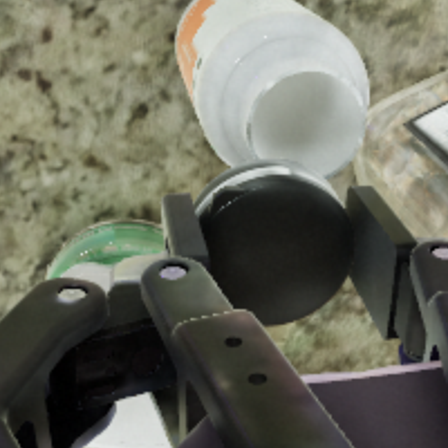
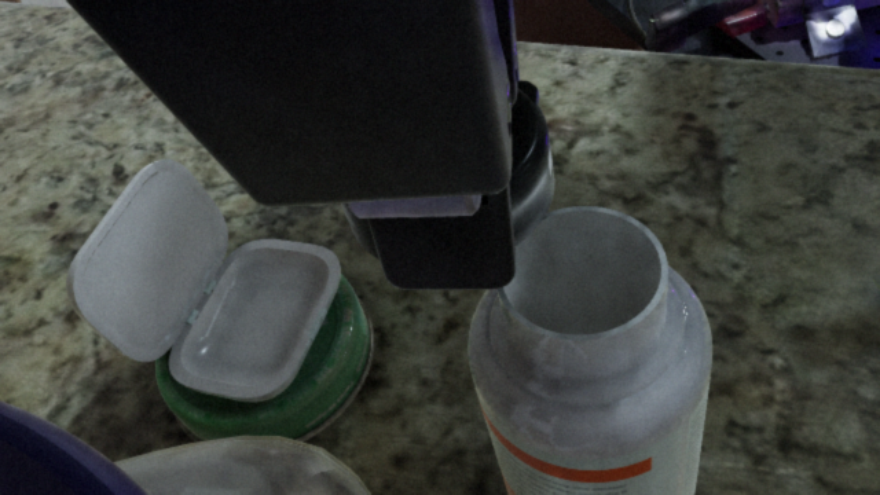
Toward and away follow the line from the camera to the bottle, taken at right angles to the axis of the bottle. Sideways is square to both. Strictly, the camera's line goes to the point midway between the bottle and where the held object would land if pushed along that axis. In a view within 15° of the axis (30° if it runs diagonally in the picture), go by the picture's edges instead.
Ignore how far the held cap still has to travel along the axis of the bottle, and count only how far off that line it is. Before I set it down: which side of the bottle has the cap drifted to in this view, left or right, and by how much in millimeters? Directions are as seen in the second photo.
Left, 21.4 millimeters
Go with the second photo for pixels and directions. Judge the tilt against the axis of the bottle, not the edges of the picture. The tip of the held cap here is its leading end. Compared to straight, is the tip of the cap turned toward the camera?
Yes
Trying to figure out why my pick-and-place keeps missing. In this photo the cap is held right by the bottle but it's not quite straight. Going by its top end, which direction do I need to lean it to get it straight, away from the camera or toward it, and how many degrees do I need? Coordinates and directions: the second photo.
Toward the camera, 2°
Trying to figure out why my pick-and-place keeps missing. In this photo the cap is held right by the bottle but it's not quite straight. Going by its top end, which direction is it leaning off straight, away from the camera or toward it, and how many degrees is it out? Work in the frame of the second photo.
Away from the camera, 2°
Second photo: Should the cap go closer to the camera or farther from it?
Closer
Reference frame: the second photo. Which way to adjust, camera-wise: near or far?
Near.
